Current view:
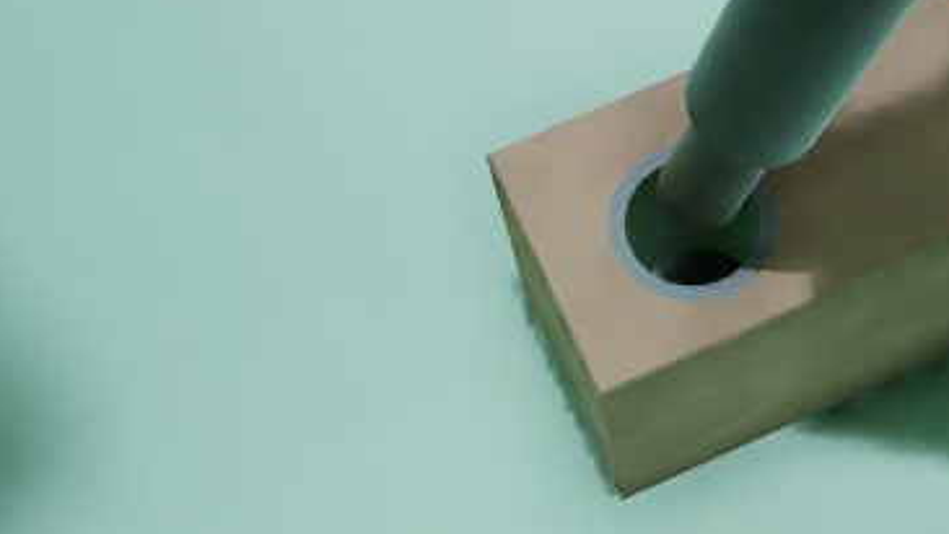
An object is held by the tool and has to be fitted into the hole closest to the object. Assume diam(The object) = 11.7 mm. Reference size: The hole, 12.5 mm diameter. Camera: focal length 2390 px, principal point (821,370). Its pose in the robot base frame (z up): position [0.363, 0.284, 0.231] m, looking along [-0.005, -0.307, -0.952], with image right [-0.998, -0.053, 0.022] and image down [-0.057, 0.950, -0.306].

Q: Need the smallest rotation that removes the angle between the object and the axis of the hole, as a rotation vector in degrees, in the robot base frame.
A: [2, 13, 0]

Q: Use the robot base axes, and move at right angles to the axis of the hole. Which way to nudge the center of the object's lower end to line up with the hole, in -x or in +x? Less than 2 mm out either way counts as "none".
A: none

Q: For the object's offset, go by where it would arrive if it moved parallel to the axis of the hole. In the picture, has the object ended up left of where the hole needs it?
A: No

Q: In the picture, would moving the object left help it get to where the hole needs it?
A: Yes

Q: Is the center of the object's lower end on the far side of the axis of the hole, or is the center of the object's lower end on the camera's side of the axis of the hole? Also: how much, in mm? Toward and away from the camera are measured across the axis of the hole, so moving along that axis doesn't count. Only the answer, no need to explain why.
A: Far side, 1.5 mm

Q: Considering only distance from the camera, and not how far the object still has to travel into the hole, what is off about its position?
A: It is too far from the camera

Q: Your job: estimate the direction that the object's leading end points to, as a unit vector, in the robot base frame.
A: [0.23, -0.03, -0.97]

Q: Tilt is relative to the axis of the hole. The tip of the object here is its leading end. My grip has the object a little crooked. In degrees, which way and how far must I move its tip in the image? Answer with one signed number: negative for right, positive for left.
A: -13.1°

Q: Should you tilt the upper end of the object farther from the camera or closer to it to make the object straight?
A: farther

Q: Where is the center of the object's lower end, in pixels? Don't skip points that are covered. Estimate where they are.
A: (697,193)

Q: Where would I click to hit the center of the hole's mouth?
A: (692,221)

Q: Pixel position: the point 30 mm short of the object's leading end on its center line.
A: (774,70)

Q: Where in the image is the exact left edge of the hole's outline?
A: (624,226)

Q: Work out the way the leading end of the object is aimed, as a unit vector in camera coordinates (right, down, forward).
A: [-0.25, 0.25, 0.93]

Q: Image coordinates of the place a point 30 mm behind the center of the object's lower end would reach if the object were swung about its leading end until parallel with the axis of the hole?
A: (687,50)

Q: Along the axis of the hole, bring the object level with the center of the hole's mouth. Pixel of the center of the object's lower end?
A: (698,206)
